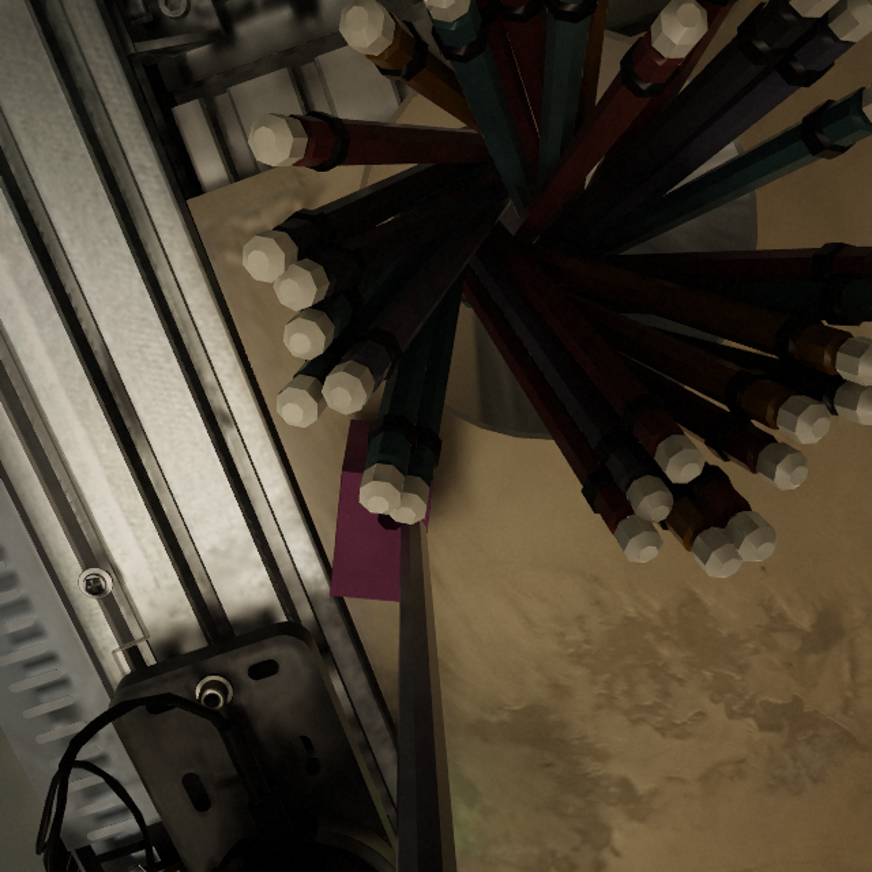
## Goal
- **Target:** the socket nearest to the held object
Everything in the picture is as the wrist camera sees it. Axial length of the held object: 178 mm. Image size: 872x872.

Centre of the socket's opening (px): (391, 517)
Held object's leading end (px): (413, 529)
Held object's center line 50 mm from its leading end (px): (415, 592)
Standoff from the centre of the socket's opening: 0.0170 m
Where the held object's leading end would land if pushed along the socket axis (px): (411, 508)
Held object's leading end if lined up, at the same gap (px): (391, 539)

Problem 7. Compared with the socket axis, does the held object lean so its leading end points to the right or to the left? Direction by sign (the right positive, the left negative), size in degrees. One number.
0

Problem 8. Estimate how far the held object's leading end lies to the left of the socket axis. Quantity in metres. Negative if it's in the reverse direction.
-0.0058

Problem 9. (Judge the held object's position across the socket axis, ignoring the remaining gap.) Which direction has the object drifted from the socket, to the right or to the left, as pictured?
It has drifted to the right.

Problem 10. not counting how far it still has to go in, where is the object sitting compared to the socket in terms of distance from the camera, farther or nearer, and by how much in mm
nearer, 2.6 mm

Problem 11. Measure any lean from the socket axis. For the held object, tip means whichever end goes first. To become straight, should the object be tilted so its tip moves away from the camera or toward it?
It should be tilted so its tip moves toward the camera.

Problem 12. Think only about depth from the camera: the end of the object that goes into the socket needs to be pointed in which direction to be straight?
Toward the camera
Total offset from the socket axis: 0.0063 m
